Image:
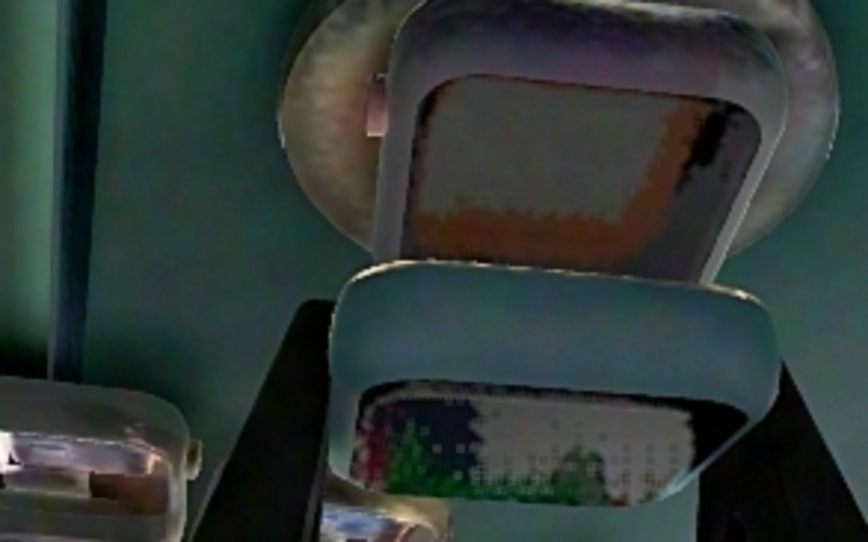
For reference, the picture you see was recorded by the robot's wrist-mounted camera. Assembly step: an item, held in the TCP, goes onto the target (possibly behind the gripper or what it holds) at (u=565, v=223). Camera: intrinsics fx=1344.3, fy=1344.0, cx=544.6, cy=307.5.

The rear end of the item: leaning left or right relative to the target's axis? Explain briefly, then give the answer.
Leading end at (533, 358)
10 mm back along its center line: (530, 464)
If it were straight, that would be at (533, 455)
The difference has a component of 3.8 px left
At about 11.27 px/mm, that's 3.8 / 11.27 = 0.3 mm
Its rear end leans asin(0.3 / 10) = 2° that way, so its leading end points right
Answer: Left

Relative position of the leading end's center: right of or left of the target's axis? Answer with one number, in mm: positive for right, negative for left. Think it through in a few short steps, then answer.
Leading end at (533, 358), target at (565, 223)
Gap along the axis ≈ 15.3 mm
Pushed straight on, it lands at (532, 225)
Its miss has a component of 33.2 px left
Scale that way ≈ 10.17 px/mm
Offset = 33.2 / 10.17 = 3.3 mm
Answer: -3.3

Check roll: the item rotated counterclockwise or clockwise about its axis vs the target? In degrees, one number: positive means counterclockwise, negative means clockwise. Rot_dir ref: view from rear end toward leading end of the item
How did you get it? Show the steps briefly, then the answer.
Across its leading end, its midline runs from (332, 342) to (724, 373)
Matched to the target, that would run from (332, 343) to (725, 372)
So it's rolled about 1° clockwise
Answer: -1

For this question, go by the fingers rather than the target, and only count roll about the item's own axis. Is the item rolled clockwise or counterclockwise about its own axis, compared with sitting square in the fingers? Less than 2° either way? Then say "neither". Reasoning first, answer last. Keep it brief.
Across its leading end, its midline runs from (332, 342) to (724, 373)
Square in the fingers, that would run from (332, 344) to (725, 372)
So it's rolled about 1° clockwise
Answer: neither

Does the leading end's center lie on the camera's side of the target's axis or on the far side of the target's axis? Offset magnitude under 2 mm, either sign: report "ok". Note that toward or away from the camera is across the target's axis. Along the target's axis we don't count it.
ok

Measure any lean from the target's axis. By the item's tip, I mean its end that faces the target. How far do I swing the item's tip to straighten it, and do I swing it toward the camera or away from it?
12°, away from the camera

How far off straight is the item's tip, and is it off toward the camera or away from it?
12°, toward the camera

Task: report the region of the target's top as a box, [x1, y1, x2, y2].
[385, 74, 769, 336]

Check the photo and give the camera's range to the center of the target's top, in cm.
13.2 cm
